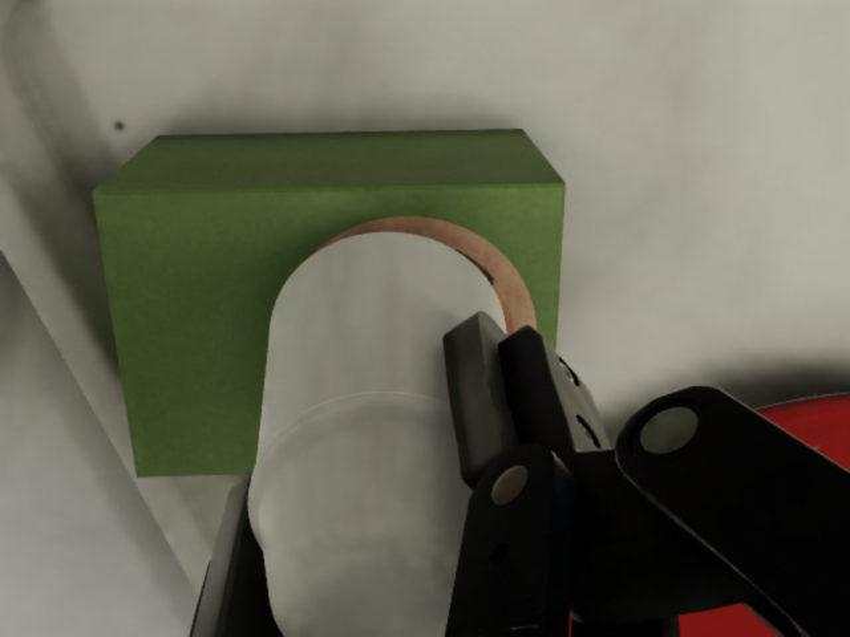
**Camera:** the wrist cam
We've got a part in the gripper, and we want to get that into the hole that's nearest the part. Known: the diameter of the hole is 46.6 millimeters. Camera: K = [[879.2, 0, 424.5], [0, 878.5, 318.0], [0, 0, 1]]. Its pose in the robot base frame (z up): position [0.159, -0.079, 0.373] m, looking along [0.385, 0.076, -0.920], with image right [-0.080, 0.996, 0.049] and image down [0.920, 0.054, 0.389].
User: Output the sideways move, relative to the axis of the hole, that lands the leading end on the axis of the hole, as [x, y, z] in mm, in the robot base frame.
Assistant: [8.7, 4.8, 0.0]

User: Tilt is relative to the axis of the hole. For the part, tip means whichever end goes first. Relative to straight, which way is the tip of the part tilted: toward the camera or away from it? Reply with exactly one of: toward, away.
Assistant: toward

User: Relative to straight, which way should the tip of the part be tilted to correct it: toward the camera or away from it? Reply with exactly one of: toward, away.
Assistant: away

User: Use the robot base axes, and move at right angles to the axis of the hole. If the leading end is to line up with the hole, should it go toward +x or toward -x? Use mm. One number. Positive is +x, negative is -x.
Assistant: 9

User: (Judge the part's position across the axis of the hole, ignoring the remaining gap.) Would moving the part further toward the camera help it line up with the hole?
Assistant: No

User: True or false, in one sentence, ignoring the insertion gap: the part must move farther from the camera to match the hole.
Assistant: True, it must move farther from the camera.

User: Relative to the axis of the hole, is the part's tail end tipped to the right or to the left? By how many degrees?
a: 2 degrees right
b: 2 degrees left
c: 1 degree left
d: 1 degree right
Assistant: b

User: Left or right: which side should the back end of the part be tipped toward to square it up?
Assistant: Right

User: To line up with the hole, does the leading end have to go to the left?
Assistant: No

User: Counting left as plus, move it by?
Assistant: -4 mm

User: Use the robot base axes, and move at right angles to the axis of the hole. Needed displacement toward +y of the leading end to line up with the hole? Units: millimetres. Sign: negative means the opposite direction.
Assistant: 5

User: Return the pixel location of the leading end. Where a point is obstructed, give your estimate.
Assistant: (388, 337)

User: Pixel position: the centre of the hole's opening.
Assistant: (407, 342)

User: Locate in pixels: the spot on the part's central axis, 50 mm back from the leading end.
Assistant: (384, 516)

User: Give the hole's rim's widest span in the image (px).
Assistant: 215 px

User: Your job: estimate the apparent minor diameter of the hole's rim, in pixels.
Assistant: 195 px

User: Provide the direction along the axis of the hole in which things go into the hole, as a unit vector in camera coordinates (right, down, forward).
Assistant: [-0.05, -0.39, 0.92]

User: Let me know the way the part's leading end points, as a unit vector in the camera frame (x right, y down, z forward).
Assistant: [-0.02, -0.50, 0.87]

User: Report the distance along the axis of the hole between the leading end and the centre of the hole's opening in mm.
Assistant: 18 mm

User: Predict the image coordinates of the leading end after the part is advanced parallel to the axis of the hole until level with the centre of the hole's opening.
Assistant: (387, 303)

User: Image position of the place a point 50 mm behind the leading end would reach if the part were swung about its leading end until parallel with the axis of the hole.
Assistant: (392, 481)
